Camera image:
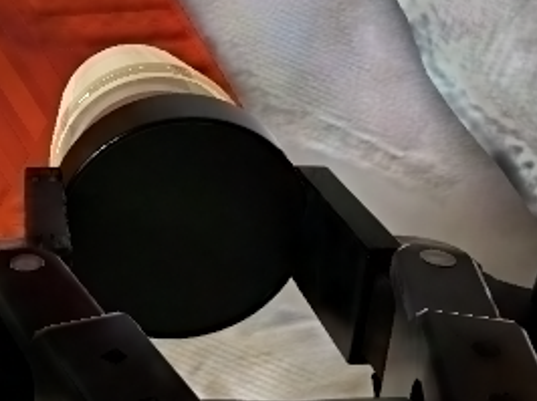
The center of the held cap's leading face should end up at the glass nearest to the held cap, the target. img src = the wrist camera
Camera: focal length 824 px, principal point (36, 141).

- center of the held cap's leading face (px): (170, 205)
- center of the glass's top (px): (157, 180)
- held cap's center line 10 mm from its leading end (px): (179, 230)
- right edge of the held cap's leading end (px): (290, 202)
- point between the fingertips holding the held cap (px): (169, 206)
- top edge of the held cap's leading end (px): (179, 92)
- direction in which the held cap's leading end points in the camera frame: [-0.03, -0.41, 0.91]
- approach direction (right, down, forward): [0.06, -0.17, 0.98]
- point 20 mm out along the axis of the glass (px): (166, 202)
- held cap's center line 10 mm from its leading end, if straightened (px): (175, 218)
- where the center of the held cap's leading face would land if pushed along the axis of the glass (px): (165, 194)
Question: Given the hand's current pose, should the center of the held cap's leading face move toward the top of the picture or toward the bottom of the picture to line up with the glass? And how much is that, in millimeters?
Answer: 3 mm up
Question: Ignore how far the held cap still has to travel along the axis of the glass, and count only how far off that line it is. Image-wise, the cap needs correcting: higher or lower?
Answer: Higher
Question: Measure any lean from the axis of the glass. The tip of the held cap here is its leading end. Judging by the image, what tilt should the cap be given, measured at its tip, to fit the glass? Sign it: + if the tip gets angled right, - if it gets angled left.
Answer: 5°
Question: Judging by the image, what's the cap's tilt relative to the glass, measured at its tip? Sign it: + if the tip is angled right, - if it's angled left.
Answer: -5°
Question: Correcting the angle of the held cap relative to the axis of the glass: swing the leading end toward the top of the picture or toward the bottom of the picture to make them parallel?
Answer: down
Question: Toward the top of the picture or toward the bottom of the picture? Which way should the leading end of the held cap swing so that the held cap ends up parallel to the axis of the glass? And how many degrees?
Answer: 15° down
